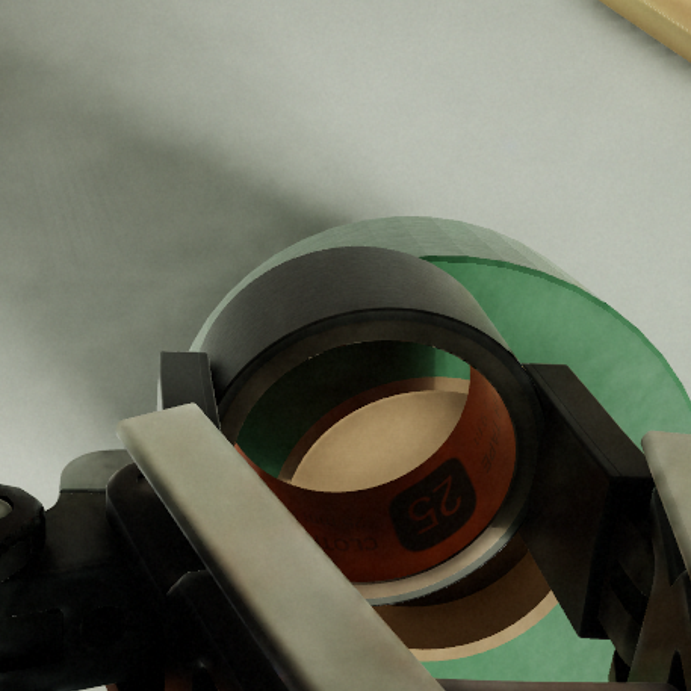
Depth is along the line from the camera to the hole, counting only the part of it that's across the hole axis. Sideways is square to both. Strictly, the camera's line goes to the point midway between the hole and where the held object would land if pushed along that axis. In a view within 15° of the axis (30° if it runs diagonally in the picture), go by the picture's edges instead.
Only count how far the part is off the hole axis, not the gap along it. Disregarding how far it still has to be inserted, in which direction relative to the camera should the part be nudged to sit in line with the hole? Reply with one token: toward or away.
away

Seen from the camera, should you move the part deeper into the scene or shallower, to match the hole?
Deeper

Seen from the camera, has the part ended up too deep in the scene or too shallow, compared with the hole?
Too shallow

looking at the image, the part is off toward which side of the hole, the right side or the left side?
the left side

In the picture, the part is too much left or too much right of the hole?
Too much left

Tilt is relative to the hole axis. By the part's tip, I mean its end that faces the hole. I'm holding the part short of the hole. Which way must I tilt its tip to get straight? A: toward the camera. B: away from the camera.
B
